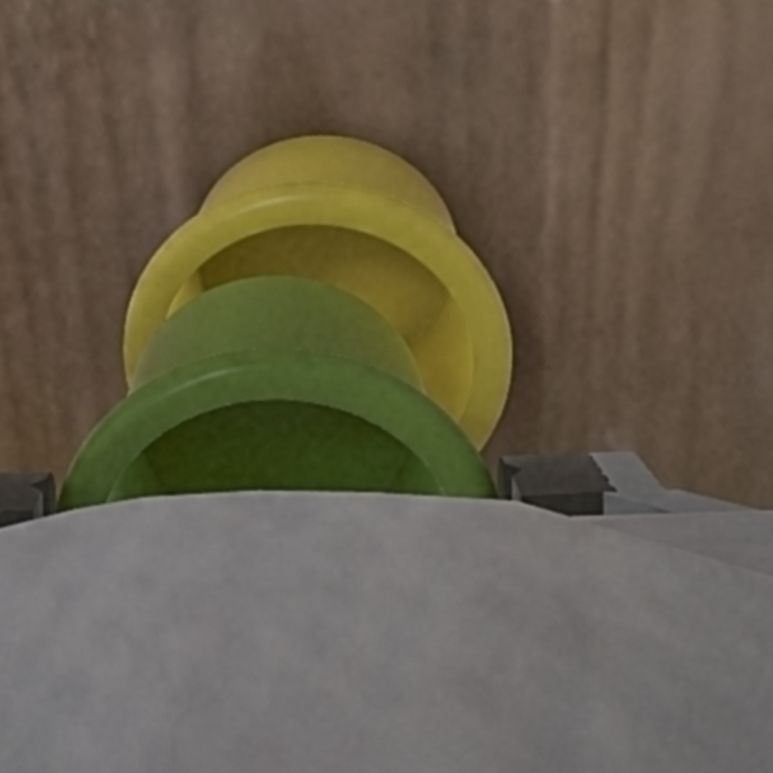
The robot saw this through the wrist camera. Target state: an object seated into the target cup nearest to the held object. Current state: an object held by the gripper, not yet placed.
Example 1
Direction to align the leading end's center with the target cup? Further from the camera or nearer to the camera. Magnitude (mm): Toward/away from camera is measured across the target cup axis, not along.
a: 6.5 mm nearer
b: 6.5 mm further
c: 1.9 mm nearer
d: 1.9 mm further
d
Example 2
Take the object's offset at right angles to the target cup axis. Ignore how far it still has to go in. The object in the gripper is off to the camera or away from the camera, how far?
To the camera, 1.9 mm.
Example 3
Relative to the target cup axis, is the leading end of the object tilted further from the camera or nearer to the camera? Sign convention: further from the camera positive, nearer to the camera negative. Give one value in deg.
4
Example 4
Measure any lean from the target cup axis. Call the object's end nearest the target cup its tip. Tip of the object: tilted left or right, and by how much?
Left by 4°
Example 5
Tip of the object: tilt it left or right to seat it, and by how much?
Right by 4°
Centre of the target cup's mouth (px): (314, 367)
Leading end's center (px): (276, 408)
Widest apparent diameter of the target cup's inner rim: 314 px
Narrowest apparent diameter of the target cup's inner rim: 269 px
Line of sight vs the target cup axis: 30°
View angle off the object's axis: 28°
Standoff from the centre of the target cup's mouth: 15.2 mm
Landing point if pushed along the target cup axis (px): (283, 352)
